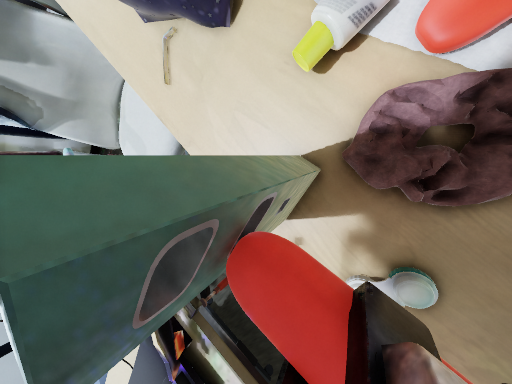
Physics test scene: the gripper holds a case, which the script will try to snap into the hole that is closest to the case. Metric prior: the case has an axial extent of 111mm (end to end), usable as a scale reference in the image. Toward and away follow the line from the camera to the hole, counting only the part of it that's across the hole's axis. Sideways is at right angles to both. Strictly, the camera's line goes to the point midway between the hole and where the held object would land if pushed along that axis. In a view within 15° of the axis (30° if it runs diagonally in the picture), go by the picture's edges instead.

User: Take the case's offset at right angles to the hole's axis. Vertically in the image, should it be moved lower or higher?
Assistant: Higher
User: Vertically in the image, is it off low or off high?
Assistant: Low
